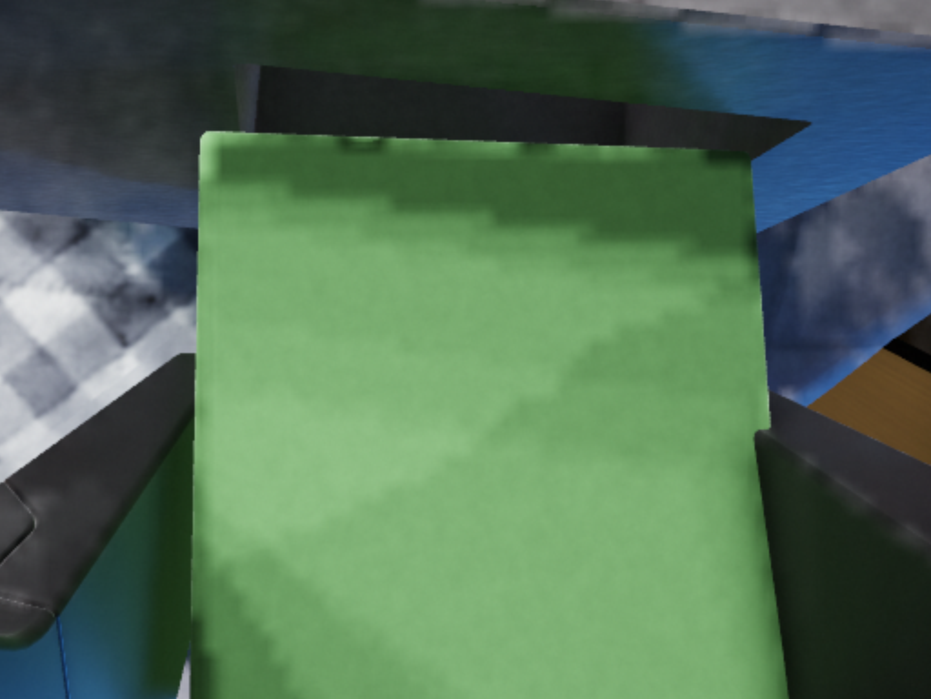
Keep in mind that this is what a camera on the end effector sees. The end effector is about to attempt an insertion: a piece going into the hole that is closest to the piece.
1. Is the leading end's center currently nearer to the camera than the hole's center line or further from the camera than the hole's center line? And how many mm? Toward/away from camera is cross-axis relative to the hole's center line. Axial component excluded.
Nearer, 0.5 mm

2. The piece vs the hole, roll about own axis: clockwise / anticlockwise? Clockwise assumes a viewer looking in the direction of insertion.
Clockwise

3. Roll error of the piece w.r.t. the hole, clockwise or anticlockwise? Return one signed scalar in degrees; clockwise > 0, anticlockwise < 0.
3
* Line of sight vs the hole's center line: 74 deg

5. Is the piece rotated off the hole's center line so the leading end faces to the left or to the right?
Left

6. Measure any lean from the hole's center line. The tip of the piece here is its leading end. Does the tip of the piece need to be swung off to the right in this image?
Yes.

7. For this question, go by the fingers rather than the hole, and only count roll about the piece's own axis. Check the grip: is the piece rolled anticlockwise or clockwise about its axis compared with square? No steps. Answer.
Clockwise

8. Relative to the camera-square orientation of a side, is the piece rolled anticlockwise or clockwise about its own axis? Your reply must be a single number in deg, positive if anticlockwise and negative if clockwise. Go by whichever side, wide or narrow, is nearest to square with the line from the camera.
-12

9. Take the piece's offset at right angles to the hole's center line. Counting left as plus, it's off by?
4.6 mm

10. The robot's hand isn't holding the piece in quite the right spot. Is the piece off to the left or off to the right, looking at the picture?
It's off to the left.
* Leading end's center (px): [428, 207]
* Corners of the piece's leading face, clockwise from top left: [200, 128], [754, 148], [567, 255], [204, 247]
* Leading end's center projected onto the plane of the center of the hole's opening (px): [430, 169]
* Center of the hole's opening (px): [472, 172]
